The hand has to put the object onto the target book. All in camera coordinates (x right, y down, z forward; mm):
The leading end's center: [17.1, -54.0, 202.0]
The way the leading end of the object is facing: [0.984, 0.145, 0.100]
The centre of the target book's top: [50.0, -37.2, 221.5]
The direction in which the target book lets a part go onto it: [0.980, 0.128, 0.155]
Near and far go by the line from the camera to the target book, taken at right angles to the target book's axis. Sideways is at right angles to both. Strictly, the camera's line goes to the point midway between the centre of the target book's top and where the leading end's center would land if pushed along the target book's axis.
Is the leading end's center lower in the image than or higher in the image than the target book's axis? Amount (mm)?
Higher, 15.4 mm

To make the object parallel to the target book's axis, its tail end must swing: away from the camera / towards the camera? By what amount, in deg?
Towards, 3 degrees

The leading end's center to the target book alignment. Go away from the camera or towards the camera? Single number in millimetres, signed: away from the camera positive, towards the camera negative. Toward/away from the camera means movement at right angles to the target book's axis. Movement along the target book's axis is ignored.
10.6
